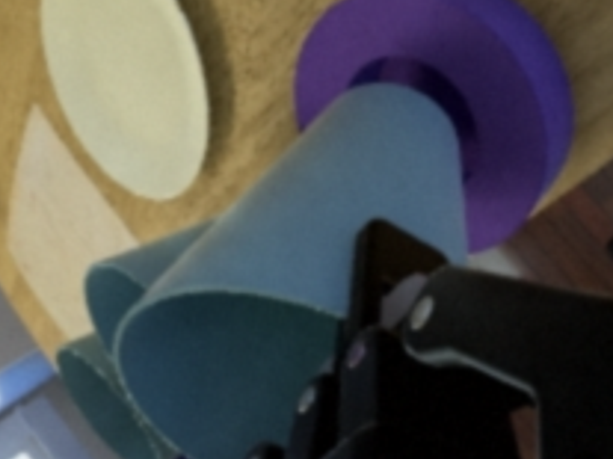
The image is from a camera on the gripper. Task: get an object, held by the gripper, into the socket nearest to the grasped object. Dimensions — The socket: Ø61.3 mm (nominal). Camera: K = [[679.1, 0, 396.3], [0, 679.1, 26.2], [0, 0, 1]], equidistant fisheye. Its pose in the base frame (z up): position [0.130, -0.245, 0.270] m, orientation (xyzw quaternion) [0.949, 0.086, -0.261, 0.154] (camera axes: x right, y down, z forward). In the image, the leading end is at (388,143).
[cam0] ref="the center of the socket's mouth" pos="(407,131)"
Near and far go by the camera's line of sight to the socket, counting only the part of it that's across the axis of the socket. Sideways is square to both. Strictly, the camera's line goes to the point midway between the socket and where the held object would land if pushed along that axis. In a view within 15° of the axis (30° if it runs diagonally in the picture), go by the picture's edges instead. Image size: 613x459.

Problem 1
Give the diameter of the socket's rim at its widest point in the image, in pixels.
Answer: 156

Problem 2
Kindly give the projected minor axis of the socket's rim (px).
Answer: 122

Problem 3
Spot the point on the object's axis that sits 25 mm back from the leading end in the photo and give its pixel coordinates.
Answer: (375,181)

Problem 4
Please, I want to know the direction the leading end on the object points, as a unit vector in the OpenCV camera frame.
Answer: [0.17, -0.36, 0.91]

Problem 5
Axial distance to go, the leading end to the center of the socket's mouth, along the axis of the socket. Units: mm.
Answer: 13.5 mm

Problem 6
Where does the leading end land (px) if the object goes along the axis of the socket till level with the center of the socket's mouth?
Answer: (407,130)

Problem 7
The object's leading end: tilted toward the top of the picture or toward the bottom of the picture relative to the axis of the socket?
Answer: up

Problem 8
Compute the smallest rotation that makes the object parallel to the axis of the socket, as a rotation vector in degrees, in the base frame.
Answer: [-3, -22, 0]

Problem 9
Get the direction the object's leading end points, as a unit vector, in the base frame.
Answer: [-0.37, 0.05, -0.93]

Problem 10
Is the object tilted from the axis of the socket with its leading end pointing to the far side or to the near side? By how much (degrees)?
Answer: 13° to the far side

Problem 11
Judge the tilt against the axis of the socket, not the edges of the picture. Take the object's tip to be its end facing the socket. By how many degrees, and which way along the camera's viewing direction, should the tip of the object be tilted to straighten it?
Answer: 13° toward the camera
